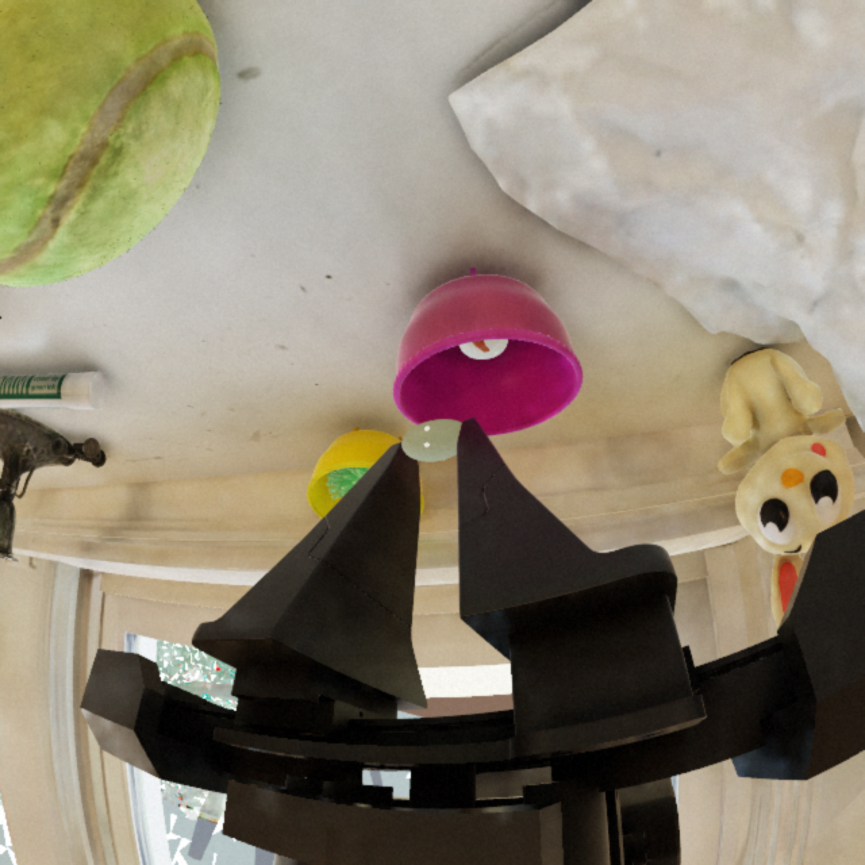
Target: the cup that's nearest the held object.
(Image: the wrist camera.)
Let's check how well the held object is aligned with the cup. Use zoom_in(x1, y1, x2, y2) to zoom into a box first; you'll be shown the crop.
zoom_in(140, 80, 670, 610)
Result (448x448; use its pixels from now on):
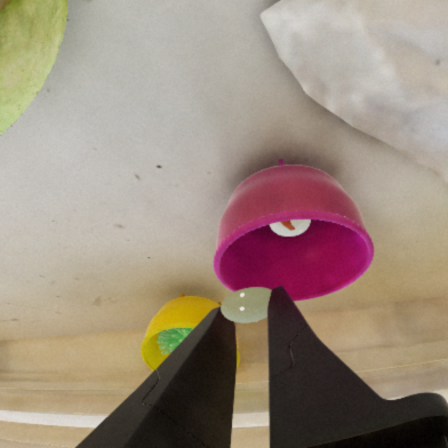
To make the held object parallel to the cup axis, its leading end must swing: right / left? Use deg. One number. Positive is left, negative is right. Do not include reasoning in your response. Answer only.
-8
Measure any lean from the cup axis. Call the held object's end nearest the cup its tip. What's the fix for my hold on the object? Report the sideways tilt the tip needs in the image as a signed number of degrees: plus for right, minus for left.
8°
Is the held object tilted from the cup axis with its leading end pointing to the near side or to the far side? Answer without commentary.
near side
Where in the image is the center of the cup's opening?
(294,267)
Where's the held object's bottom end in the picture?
(248,297)
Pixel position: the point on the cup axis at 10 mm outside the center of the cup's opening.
(297,291)
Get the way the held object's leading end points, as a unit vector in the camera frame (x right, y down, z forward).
[-0.17, -0.89, 0.41]
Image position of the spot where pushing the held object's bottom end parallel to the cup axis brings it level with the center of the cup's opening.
(247,269)
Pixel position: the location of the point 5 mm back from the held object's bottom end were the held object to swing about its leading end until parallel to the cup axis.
(248,310)
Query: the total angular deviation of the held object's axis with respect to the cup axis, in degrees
8°
